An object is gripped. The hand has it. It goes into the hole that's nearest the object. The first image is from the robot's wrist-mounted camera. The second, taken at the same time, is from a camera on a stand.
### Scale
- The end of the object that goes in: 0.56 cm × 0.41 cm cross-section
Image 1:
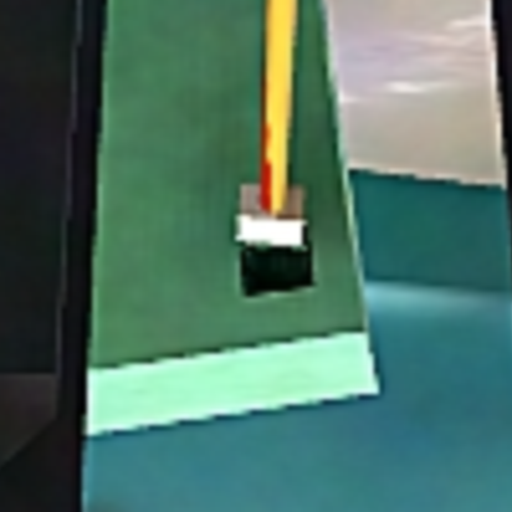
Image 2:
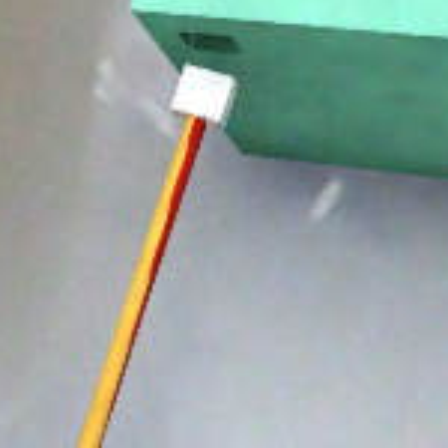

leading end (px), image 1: (271, 224)
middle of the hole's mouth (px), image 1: (276, 265)
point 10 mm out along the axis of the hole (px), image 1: (264, 227)
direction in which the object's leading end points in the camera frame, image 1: [-0.01, 0.51, 0.86]
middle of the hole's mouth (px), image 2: (210, 43)
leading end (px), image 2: (212, 74)
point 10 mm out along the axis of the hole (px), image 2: (189, 132)
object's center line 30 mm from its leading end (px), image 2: (112, 352)
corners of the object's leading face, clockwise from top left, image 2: (186, 61), (235, 75), (238, 87), (190, 74)
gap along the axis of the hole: 2 mm
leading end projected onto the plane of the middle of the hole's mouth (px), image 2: (217, 54)
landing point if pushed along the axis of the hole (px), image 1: (273, 233)
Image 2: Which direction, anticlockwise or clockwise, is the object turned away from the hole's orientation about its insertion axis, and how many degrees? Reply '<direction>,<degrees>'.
clockwise,10
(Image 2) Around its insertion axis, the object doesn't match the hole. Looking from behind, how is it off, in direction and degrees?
Clockwise by 10°
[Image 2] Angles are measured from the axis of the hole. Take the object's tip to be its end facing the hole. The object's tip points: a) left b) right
b
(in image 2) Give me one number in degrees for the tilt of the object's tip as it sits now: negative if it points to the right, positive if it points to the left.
-6°
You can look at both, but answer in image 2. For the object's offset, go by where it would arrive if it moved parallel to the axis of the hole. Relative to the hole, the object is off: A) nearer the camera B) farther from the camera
B
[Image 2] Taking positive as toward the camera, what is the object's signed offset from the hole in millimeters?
-3 mm
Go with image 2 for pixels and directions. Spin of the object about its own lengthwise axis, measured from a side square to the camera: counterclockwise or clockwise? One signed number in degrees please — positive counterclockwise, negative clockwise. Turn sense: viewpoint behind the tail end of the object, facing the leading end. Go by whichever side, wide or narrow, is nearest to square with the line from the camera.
14
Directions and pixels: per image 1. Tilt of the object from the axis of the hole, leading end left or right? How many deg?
left, 6 deg
